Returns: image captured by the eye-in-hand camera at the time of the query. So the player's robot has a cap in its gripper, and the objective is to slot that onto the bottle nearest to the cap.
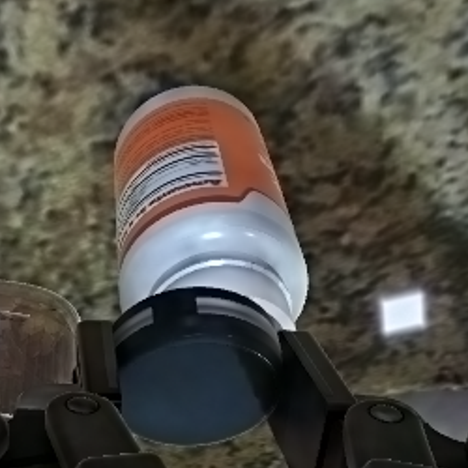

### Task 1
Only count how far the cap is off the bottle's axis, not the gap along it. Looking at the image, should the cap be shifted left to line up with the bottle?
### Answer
No
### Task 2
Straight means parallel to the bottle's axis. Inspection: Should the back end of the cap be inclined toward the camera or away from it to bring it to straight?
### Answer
The back end should be inclined 6.6° toward the camera.
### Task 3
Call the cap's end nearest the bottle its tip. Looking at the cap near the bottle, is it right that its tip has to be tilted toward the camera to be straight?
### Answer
No
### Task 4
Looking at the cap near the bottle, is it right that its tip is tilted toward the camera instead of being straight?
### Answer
Yes
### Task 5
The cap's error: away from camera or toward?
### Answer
Toward the camera.
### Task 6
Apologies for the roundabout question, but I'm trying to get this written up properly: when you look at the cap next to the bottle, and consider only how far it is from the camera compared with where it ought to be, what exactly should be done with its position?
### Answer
Move it farther from the camera
